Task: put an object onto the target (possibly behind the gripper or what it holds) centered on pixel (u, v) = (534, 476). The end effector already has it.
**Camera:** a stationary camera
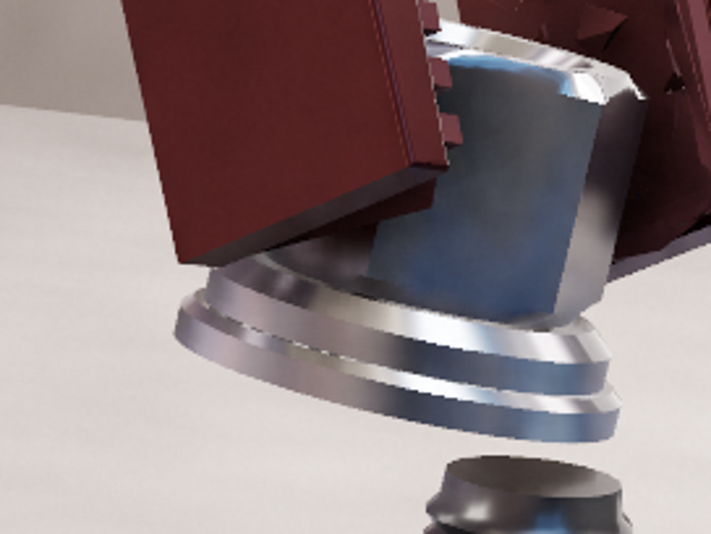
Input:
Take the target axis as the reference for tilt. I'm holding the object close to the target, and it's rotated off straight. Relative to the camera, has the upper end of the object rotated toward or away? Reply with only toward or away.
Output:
away
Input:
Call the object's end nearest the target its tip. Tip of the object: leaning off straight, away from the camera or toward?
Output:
Toward
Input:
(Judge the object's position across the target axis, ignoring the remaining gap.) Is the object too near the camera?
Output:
No
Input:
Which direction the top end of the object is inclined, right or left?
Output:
It is inclined to the right.
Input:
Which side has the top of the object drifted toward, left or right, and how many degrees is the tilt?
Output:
Right, 6.9°
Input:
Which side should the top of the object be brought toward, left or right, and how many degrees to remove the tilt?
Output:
Left, 6.9°
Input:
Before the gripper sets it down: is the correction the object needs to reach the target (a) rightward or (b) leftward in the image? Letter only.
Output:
a
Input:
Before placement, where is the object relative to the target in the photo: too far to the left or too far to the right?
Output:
It's too far to the left.
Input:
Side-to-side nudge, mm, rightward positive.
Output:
10.5 mm
